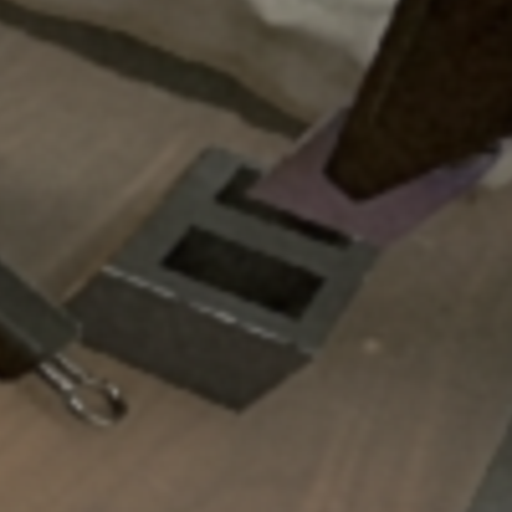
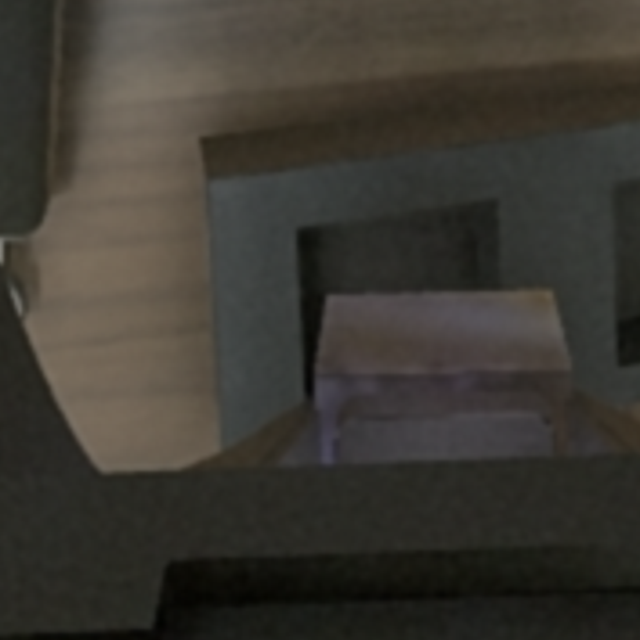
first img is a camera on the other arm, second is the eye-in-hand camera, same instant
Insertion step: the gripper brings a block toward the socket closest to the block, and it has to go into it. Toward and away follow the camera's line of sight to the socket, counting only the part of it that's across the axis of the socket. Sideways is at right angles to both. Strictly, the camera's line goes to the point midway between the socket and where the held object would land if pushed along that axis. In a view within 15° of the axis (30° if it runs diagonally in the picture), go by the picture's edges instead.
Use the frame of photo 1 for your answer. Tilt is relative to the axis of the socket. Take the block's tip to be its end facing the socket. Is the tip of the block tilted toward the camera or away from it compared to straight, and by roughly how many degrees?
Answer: Away from the camera, 14°
